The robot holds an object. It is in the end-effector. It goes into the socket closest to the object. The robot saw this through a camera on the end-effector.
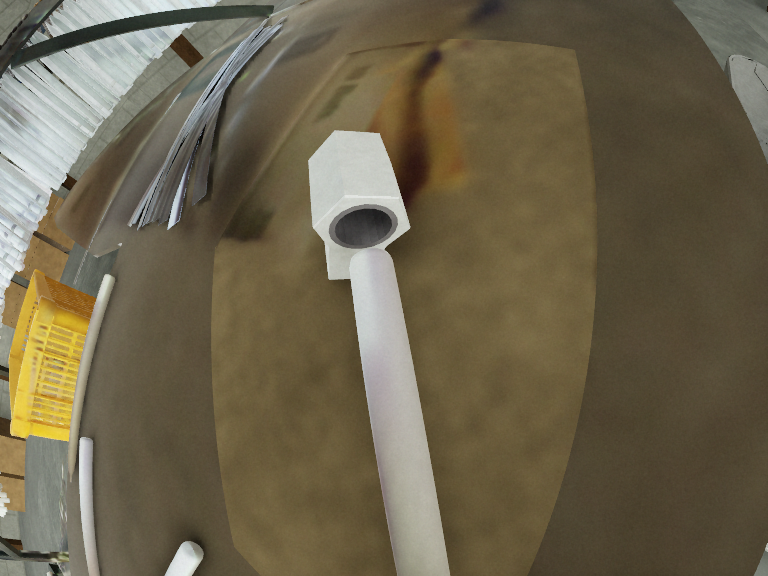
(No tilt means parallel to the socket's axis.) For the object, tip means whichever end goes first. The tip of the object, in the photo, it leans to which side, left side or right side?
right
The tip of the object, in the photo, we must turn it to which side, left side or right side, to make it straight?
left
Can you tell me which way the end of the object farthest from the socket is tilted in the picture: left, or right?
Left
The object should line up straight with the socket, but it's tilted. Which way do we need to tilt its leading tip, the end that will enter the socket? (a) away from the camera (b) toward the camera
b
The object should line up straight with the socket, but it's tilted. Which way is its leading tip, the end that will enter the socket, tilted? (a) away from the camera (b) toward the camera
a
